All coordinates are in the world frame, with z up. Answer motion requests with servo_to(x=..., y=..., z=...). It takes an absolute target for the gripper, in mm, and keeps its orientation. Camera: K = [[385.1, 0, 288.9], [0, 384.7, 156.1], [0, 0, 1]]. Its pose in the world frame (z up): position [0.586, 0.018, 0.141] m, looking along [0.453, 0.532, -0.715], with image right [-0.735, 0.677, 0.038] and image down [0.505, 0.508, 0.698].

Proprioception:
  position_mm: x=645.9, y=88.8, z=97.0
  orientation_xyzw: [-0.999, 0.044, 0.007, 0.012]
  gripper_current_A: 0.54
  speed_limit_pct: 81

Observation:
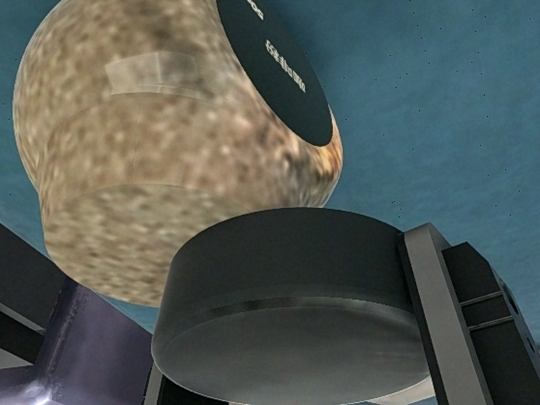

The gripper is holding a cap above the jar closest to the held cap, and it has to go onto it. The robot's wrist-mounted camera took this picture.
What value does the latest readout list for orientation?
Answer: [-0.999, 0.044, 0.007, 0.012]
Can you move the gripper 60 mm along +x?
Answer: servo_to(x=705.9, y=88.8, z=97.0)
